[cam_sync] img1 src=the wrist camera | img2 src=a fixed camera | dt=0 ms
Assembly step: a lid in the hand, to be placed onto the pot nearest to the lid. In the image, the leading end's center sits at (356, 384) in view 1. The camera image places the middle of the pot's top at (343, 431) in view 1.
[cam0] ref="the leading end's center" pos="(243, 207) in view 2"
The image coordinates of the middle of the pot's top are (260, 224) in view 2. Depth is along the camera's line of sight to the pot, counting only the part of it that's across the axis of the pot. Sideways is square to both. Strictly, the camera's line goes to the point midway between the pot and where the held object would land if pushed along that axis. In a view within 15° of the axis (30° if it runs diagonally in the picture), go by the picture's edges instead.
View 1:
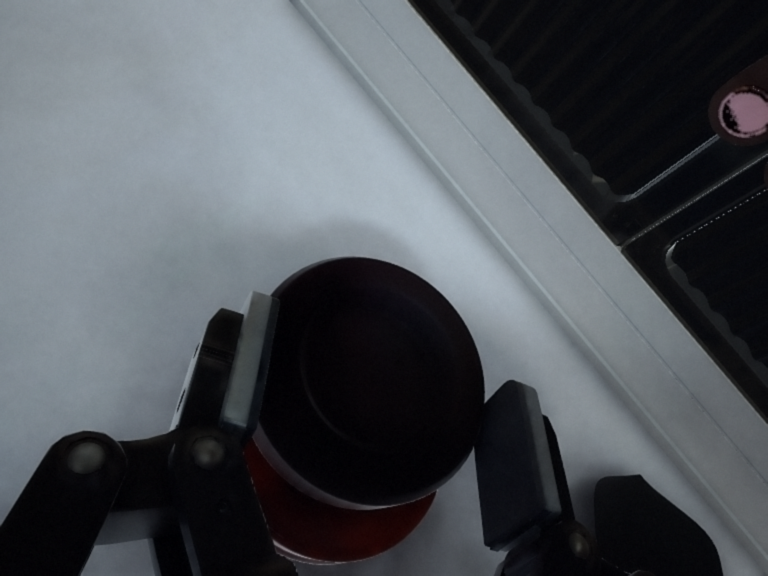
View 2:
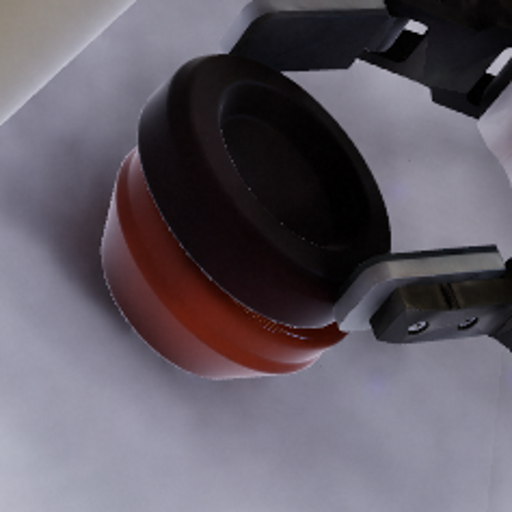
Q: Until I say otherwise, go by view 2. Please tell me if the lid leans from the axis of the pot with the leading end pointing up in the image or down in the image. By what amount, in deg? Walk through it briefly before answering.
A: Leading end at (243, 207)
10 mm back along its center line: (273, 183)
If it were straight, that would be at (273, 182)
The difference has a component of 0.7 px down in the image
At about 4.45 px/mm, that's 0.7 / 4.45 = 0.2 mm
Its rear end leans asin(0.2 / 10) = 1° that way, so its leading end points up in the image
Answer: Up, 1°
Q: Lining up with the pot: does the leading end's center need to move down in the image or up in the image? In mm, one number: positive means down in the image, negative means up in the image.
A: 5.3
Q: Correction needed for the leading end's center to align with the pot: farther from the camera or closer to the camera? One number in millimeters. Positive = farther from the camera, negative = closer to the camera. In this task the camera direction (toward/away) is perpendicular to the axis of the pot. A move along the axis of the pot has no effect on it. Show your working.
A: View 2: leading end at (243, 207), pot at (260, 224)
View 1: leading end at (356, 384), pot at (343, 431)
Let g be the gap along the axis, d the offset away from view 2's camera, and s the offset downward in view 2
s ≈ -5.3 mm
In view 2 it looks -0.4 mm out along the axis: 0.86 g + 0.51 d = -0.4
In view 1 it looks -9.1 mm across the axis (down is positive): 0.97 d - 0.23 s = -9.1
Solving: g = 5.8 mm, d = -10.6 mm
Answer: 10.6
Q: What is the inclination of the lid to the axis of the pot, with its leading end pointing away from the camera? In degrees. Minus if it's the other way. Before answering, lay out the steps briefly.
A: If it were straight, the lid would be seen about 59° from end-on
It's seen about 60° from end-on
Its rear end leans 60 - 59 = 1° farther from the camera, so its leading end points closer to the camera
Answer: -1
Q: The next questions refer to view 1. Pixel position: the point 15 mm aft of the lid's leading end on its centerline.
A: (379, 367)
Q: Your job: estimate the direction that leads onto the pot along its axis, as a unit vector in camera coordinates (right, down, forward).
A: [-0.43, 0.42, 0.80]
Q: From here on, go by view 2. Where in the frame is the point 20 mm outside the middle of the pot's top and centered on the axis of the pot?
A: (318, 175)
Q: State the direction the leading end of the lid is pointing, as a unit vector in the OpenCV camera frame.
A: [-0.67, 0.55, 0.50]
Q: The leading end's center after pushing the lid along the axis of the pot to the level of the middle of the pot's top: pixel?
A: (226, 222)
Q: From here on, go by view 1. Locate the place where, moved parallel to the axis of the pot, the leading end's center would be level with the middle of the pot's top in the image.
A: (348, 390)
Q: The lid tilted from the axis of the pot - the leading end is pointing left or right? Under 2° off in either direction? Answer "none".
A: none
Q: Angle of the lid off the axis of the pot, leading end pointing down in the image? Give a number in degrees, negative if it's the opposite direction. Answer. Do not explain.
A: -1
